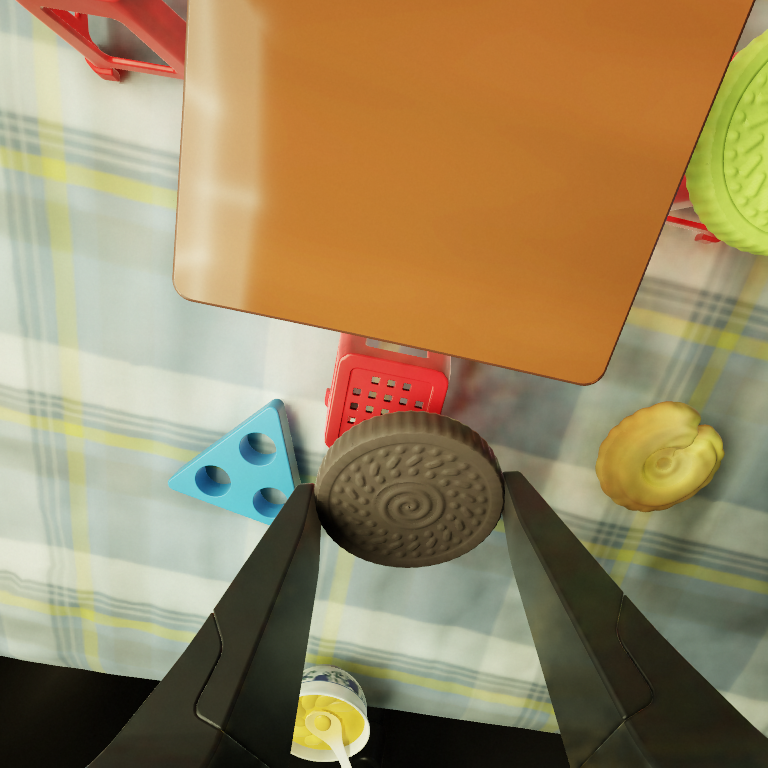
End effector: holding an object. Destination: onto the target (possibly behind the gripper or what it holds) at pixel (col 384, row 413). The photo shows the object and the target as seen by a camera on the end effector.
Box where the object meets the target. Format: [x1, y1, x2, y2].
[270, 300, 600, 630]
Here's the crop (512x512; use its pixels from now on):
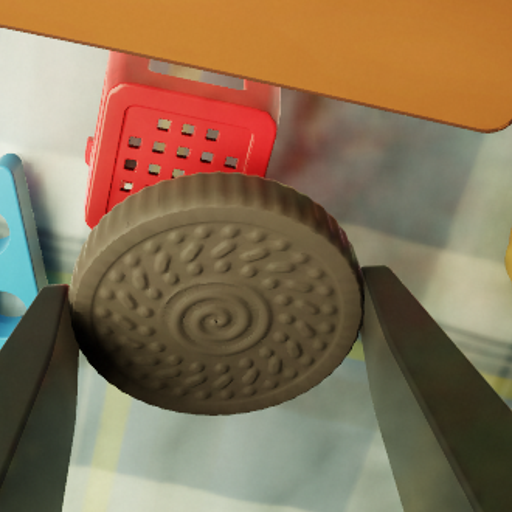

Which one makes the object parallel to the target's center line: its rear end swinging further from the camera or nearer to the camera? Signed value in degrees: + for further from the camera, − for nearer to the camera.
-11

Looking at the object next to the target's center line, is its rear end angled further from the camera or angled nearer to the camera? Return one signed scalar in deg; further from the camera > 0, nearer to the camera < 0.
11

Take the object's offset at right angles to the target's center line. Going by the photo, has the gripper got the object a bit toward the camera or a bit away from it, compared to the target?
A bit away from the camera, 16 mm.

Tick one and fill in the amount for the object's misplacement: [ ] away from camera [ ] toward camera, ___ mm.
Away from camera, 16 mm

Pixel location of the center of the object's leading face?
(214, 284)

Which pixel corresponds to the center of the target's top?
(178, 176)

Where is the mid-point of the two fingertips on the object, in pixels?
(206, 294)

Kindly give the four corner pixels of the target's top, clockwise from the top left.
(106, 75), (285, 112), (242, 267), (78, 234)

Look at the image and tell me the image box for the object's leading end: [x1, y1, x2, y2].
[76, 167, 355, 378]

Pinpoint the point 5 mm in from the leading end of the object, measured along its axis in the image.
(215, 306)

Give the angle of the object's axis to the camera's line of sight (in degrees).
43

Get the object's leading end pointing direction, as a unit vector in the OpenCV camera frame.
[0.02, -0.50, 0.87]

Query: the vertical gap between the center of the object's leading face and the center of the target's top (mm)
6

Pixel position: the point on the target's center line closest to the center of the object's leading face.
(176, 192)

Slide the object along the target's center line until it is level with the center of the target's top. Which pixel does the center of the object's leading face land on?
(213, 263)
